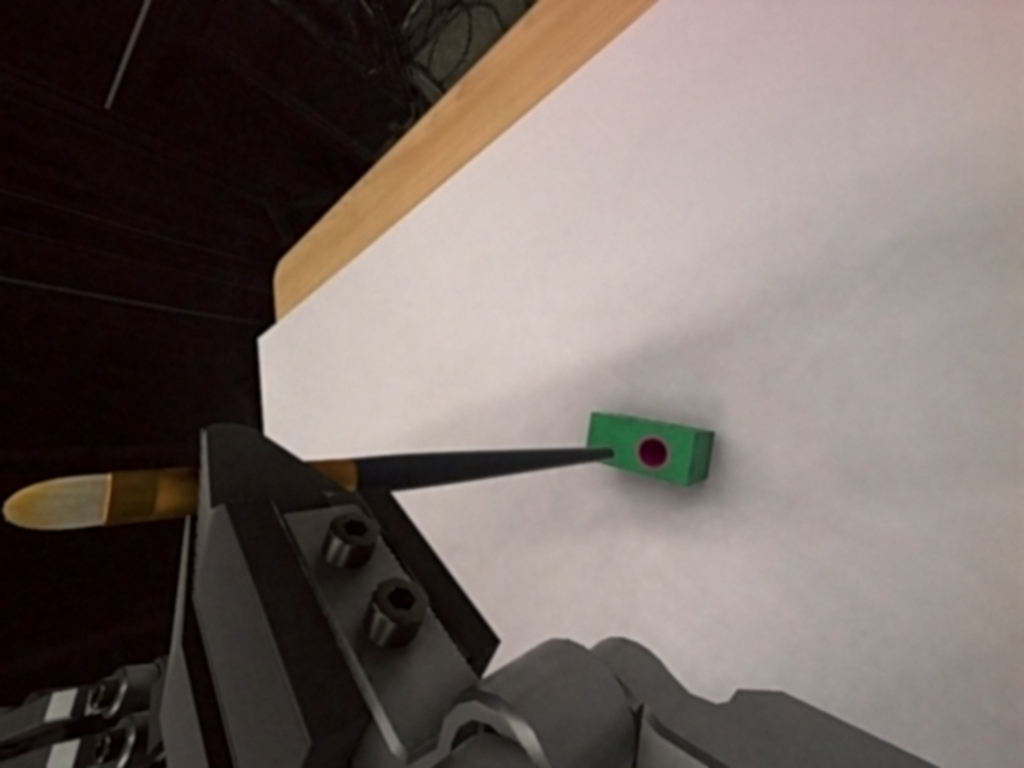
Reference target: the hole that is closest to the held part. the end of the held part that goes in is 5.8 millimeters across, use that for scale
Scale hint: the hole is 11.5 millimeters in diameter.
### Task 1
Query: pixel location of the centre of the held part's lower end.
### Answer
[609, 453]
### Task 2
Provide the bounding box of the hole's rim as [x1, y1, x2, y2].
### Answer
[639, 438, 666, 466]
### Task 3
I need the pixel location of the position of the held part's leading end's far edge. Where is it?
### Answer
[603, 453]
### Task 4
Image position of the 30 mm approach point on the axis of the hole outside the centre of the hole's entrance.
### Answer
[624, 456]
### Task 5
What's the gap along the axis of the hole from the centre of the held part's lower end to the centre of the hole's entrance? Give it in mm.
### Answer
24 mm
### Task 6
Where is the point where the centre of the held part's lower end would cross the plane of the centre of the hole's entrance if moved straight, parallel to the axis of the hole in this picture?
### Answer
[632, 450]
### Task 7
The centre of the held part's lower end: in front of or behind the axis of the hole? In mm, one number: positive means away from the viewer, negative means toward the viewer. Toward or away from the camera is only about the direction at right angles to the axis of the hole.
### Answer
8
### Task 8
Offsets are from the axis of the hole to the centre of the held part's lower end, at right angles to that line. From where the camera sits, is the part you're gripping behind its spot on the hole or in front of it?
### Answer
Behind
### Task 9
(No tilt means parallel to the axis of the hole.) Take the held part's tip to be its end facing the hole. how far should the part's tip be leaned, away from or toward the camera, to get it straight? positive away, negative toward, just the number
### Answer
+3°
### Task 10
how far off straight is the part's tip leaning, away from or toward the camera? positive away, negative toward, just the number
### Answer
-3°
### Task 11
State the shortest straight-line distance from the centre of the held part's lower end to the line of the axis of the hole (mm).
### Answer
9 mm
